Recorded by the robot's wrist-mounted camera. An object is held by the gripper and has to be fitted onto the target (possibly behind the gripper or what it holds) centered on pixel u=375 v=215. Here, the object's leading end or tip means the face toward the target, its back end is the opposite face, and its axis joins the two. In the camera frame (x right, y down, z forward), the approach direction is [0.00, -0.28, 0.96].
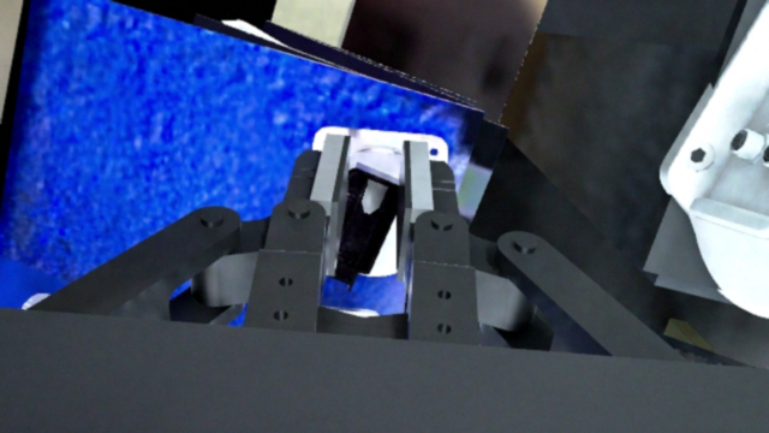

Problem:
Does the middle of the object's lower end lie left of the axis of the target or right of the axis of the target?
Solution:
Left

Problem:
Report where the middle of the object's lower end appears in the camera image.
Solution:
(357, 221)

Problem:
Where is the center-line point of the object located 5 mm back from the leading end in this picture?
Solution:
(356, 226)

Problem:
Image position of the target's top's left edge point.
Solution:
(309, 208)

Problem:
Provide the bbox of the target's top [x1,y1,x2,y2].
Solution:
[310, 149, 441, 276]

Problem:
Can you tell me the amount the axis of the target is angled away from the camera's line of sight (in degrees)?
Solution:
16°

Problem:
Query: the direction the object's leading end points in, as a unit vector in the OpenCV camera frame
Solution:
[0.00, -0.29, 0.96]

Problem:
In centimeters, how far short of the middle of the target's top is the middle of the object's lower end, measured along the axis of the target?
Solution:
1.1 cm

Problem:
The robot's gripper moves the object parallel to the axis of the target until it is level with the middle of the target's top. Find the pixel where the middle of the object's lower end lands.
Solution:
(359, 211)

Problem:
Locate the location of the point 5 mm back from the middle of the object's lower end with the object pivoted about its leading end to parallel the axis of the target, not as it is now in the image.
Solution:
(356, 226)
